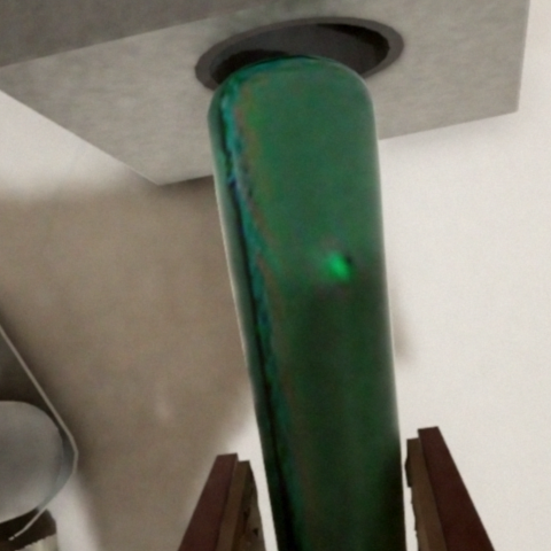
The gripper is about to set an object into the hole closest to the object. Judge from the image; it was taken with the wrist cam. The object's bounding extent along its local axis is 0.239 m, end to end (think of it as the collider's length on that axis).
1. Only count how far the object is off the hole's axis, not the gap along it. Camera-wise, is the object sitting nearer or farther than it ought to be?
farther
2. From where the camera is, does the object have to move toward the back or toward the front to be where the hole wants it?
front
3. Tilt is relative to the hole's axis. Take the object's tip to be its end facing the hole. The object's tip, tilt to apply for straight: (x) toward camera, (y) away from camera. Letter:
x
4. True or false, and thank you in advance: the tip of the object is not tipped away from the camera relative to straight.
False
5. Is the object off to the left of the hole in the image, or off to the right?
It's off to the left.
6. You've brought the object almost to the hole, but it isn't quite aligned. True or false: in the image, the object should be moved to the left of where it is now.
False
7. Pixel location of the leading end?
(288, 89)
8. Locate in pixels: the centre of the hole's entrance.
(300, 61)
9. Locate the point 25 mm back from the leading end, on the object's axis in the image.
(302, 204)
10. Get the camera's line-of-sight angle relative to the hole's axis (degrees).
66
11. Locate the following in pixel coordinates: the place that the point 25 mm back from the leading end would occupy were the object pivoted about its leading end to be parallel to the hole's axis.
(306, 213)
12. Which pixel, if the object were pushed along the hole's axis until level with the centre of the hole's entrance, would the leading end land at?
(284, 67)
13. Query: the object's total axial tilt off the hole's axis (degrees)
12
